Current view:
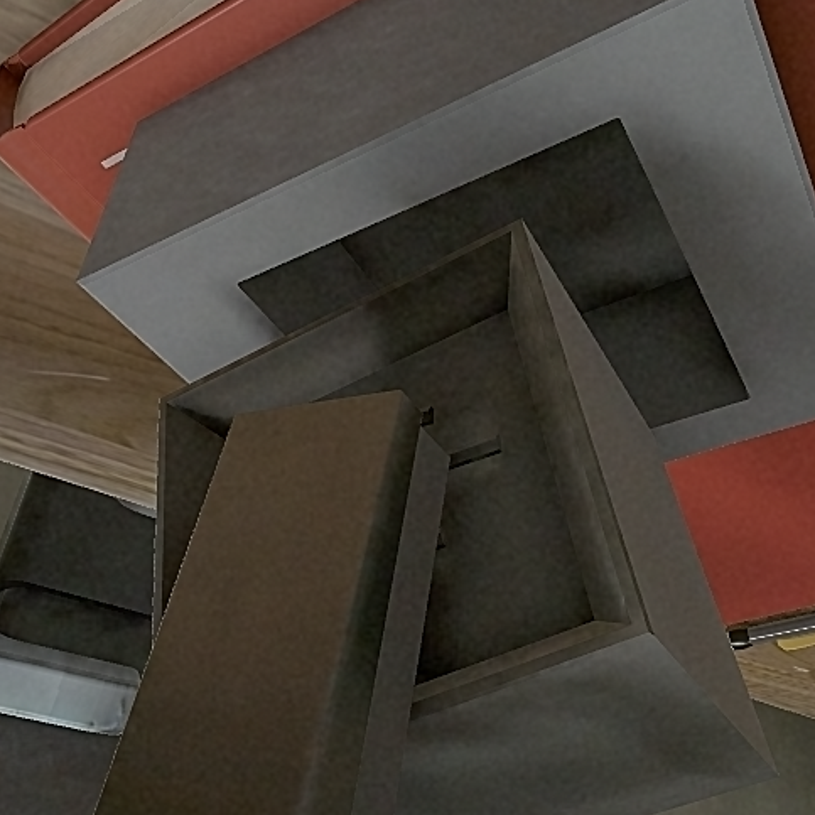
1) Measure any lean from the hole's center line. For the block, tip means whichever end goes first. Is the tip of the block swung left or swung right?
It's swung left.
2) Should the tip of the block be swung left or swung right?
It should be swung right.
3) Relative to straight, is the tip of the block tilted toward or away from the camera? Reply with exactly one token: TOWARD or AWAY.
TOWARD
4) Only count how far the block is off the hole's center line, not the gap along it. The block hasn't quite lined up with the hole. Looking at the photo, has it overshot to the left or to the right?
It has overshot to the left.
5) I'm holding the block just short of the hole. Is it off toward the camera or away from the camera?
It's off away from the camera.
